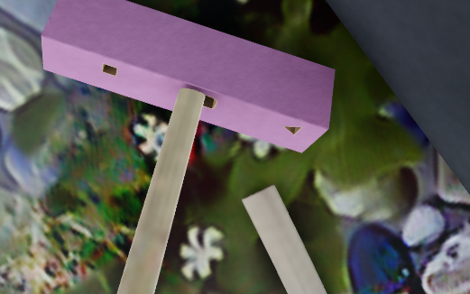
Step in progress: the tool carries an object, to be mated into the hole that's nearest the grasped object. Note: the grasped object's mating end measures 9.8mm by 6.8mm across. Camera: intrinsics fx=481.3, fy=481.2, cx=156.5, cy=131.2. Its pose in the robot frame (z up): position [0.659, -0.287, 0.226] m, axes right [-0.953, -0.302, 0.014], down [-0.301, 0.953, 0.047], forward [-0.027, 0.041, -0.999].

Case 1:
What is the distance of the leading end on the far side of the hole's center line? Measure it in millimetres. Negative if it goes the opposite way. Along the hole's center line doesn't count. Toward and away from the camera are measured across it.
-5

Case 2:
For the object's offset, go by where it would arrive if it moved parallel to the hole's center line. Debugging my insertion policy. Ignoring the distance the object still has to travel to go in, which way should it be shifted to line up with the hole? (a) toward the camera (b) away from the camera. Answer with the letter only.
b

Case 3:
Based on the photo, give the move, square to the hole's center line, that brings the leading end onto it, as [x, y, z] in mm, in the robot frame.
[-4.6, 2.3, -4.1]

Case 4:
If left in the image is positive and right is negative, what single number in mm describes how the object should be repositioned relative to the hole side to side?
-4 mm

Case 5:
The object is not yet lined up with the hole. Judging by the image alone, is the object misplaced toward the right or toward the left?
Toward the left

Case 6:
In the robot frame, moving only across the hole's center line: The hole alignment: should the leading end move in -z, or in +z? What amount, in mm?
4 mm -z

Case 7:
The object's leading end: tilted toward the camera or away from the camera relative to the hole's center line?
Away

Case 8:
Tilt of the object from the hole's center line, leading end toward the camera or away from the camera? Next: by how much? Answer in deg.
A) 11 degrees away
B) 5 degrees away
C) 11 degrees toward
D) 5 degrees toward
A

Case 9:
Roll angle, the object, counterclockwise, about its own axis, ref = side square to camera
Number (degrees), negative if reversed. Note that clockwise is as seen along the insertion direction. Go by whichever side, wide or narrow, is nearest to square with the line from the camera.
1

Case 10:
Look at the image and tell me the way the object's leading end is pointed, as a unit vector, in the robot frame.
[-0.02, -0.76, -0.65]
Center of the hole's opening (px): x=202, y=99
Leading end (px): x=191, y=94
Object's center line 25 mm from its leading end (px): x=177, y=146
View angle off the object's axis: 46 degrees
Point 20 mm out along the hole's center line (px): x=190, y=145
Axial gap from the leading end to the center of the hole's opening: 2 mm
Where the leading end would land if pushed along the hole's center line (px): x=193, y=89
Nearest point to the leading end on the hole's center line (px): x=200, y=104
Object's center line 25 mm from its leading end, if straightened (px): x=175, y=154
